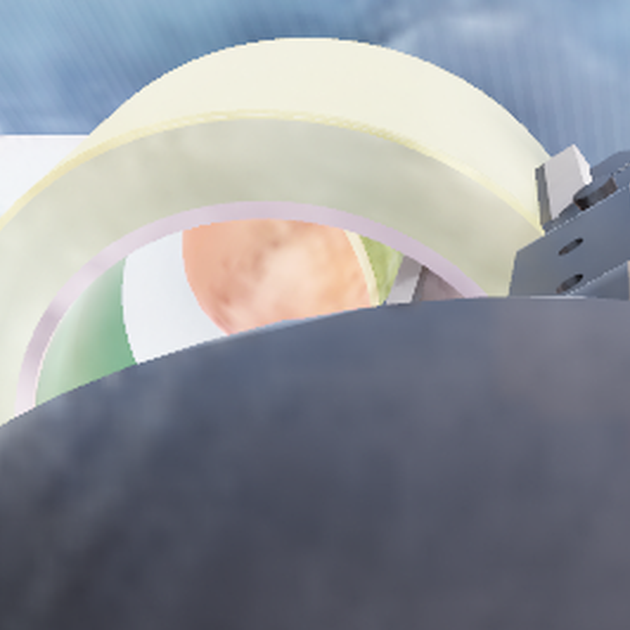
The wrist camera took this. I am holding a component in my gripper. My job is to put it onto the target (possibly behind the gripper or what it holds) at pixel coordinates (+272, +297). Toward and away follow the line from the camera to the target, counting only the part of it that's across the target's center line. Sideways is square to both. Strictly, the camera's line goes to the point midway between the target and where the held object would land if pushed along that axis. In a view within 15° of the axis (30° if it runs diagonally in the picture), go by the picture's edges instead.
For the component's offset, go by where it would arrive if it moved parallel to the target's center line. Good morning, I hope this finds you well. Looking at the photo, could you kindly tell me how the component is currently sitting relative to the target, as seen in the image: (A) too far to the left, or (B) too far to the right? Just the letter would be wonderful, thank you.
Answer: B

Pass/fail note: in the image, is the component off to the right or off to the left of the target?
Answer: Off to the right

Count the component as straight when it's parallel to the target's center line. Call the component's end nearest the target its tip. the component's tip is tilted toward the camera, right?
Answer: no

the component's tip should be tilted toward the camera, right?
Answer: yes

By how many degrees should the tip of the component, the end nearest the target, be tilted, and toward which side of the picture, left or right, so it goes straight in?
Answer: 3° to the right

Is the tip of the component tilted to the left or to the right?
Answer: The tip is tilted to the left.

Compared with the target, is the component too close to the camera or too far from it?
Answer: Too close
